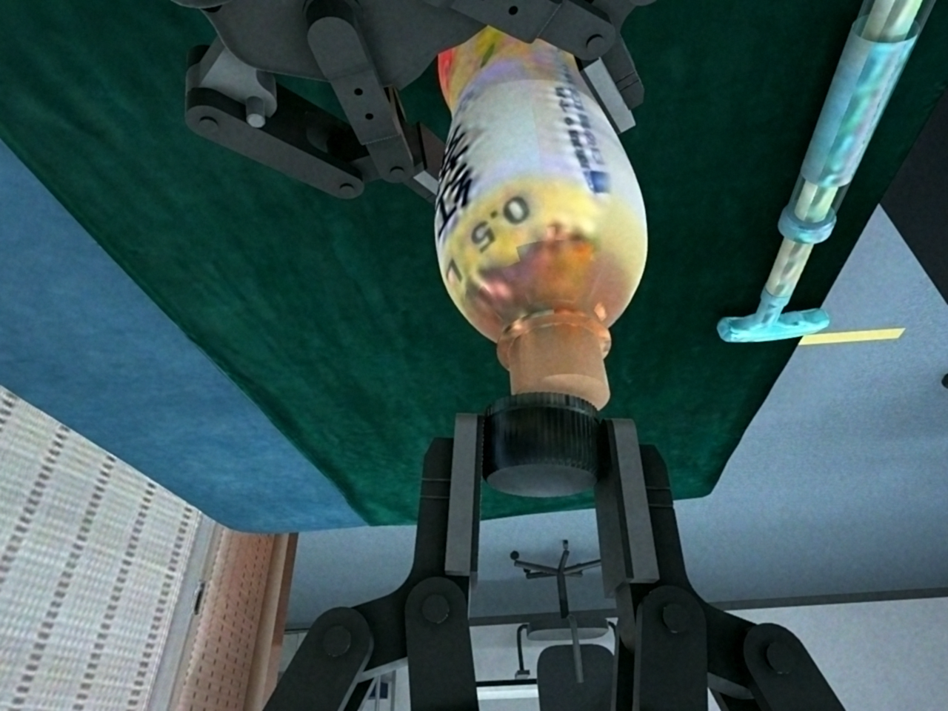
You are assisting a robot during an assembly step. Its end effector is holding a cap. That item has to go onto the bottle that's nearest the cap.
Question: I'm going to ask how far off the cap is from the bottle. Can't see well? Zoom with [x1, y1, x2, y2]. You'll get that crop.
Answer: [390, 310, 650, 570]
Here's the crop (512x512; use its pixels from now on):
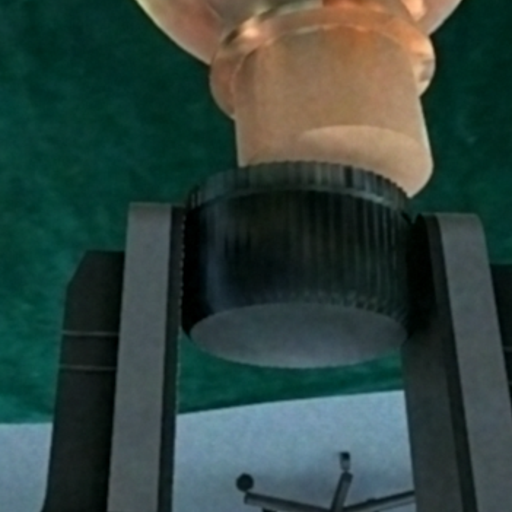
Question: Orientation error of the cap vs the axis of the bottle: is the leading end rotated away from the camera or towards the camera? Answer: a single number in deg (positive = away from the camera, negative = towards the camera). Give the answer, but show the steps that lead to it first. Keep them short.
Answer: If it were straight, the cap would be seen about 62° from end-on
It's seen about 67° from end-on
Its rear end leans 67 - 62 = 5° away from the camera, so its leading end points towards the camera
Final answer: -5
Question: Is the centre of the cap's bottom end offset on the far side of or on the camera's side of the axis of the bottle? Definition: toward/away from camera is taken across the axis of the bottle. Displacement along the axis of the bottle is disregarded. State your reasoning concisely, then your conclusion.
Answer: Leading end at (294, 210), bottle at (335, 177)
Gap along the axis ≈ 2.6 mm
Pushed straight on, it lands at (292, 193)
Its miss has a component of 11.0 px away from the camera
Scale that way ≈ 3.76 px/mm
Offset = 11.0 / 3.76 = 2.9 mm
Final answer: far side
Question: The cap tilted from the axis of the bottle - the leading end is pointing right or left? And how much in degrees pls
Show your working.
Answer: Leading end at (294, 210)
10 mm back along its center line: (296, 283)
If it were straight, that would be at (302, 280)
The difference has a component of 6.2 px left
At about 7.98 px/mm, that's 6.2 / 7.98 = 0.8 mm
Its rear end leans asin(0.8 / 10) = 5° that way, so its leading end points right
Final answer: 5° right
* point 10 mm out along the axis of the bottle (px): (345, 247)
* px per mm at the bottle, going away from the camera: 3.8
